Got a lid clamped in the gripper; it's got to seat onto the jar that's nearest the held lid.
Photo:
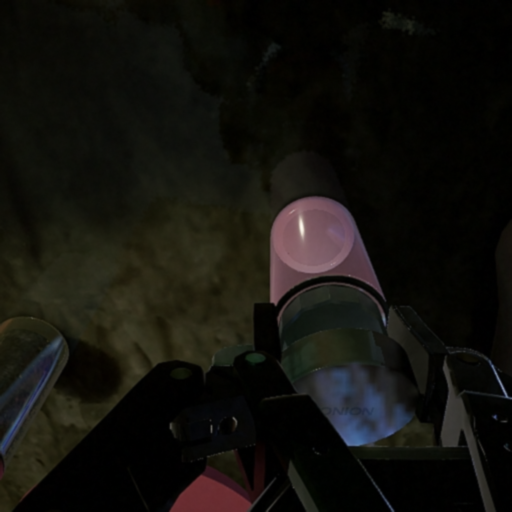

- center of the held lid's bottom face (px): (339, 374)
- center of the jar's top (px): (333, 346)
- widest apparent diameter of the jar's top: 111 px
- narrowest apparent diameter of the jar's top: 87 px
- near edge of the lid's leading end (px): (330, 328)
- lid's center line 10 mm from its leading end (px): (344, 402)
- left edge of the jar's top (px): (279, 354)
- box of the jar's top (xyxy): [278, 299, 388, 387]
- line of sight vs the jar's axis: 39°
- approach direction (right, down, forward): [0.03, -0.46, 0.89]
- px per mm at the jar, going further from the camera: 2.4
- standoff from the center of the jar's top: 1.40 cm
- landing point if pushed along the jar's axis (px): (333, 346)

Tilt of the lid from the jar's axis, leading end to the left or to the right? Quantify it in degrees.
0°

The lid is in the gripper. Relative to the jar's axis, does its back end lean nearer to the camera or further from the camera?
further

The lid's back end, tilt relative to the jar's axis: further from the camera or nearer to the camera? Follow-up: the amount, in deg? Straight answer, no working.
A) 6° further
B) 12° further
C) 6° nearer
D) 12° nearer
B
